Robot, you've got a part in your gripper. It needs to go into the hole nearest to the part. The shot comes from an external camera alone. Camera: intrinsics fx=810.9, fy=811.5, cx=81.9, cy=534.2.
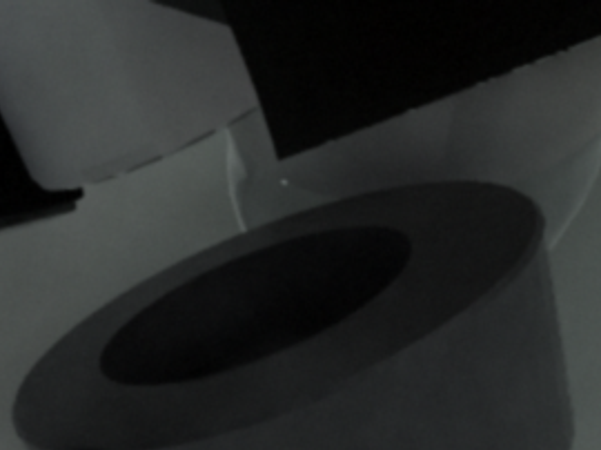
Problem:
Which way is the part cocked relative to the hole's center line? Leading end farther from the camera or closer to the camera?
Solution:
farther
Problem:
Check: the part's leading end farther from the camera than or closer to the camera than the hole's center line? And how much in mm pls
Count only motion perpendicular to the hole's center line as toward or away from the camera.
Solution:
2.8 mm closer
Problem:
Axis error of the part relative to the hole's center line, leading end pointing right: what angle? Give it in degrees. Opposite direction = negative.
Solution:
1
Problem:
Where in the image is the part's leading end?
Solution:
(187, 115)
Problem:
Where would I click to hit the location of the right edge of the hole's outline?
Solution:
(406, 235)
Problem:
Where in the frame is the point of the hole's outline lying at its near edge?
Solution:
(263, 358)
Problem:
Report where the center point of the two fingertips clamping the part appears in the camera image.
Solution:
(189, 42)
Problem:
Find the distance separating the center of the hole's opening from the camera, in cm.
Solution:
9.9 cm
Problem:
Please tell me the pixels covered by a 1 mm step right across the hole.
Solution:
9.0
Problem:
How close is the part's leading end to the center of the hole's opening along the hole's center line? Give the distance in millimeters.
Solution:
20.9 mm
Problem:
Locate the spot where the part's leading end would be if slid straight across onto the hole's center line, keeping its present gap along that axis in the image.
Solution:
(179, 115)
